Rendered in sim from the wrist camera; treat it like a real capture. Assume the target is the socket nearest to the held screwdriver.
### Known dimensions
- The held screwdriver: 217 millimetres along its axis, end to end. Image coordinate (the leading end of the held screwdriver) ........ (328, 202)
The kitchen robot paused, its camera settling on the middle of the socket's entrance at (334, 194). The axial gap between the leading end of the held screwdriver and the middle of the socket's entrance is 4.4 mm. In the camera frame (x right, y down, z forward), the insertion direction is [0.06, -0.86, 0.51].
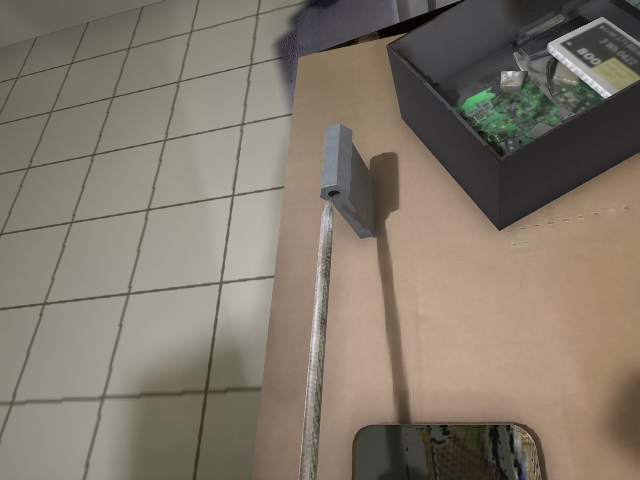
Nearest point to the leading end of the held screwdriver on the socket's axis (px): (334, 202)
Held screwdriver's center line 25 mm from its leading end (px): (325, 244)

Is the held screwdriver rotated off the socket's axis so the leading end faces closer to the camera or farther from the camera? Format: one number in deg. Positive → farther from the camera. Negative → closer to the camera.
9

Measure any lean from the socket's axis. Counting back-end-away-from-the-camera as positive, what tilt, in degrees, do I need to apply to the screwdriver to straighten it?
9 degrees
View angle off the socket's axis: 54°
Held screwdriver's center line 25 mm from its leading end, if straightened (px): (325, 249)
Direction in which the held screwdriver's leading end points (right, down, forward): [0.06, -0.77, 0.64]
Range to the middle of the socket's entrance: 23.4 cm
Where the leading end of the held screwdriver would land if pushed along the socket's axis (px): (329, 194)
